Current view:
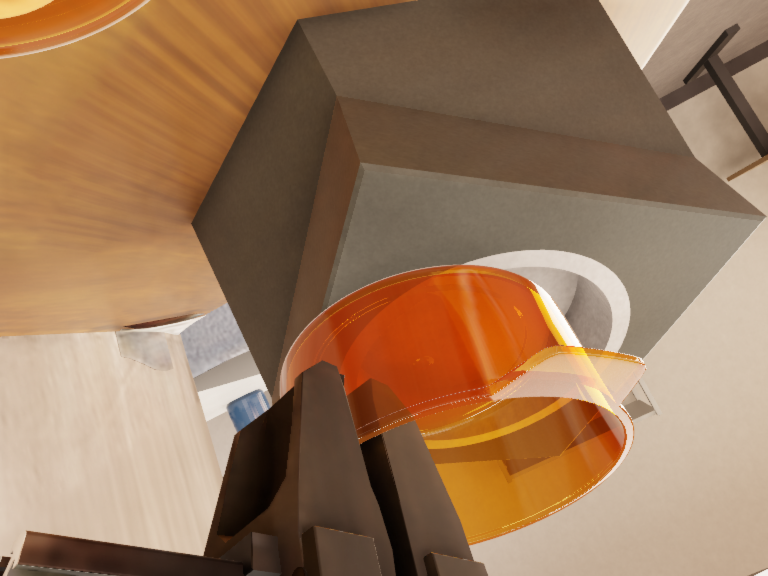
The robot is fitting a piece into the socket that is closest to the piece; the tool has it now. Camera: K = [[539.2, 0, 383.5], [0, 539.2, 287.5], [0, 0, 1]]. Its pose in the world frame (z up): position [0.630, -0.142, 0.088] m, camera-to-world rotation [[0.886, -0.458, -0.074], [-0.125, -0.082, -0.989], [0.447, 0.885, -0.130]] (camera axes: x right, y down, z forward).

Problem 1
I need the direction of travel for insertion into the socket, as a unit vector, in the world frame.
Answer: [0.07, -0.61, -0.79]
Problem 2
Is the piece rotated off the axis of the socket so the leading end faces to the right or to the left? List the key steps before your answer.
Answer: Leading end at (422, 361)
30 mm back along its center line: (451, 458)
If it were straight, that would be at (454, 455)
The difference has a component of 4.1 px to the left
At about 4.03 px/mm, that's 4.1 / 4.03 = 1.0 mm
Its tail end leans asin(1.0 / 30) = 2° that way, so its leading end points to the right
Answer: right
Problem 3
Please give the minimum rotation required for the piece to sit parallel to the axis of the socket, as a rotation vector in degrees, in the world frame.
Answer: [-2, 2, -1]
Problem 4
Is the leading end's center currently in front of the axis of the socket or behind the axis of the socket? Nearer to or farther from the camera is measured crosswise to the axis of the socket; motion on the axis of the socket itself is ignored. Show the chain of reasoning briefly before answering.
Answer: Leading end at (422, 361), socket at (486, 366)
Gap along the axis ≈ 3.7 mm
Pushed straight in, it lands at (418, 351)
Its miss has a component of 37.9 px toward the viewer
Scale that way ≈ 1.93 px/mm
Offset = 37.9 / 1.93 = 19.6 mm
Answer: in front
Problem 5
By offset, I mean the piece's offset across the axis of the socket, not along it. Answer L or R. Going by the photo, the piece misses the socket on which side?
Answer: L
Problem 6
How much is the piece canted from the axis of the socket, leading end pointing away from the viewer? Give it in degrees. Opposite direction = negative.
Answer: -2
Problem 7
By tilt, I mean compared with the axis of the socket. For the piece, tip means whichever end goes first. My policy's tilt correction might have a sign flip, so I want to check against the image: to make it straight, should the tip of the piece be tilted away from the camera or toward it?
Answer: The tip should be tilted away from the camera.
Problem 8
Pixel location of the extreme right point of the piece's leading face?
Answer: (555, 315)
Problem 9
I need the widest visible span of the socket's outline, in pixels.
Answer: 269 px
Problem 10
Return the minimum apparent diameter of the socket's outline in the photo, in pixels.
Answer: 151 px
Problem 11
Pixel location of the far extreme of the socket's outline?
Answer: (505, 426)
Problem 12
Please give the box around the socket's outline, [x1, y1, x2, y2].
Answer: [356, 267, 612, 440]
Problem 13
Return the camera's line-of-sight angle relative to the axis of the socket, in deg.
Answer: 57 deg
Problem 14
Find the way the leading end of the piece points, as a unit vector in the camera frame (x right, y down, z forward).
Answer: [-0.19, -0.71, 0.68]
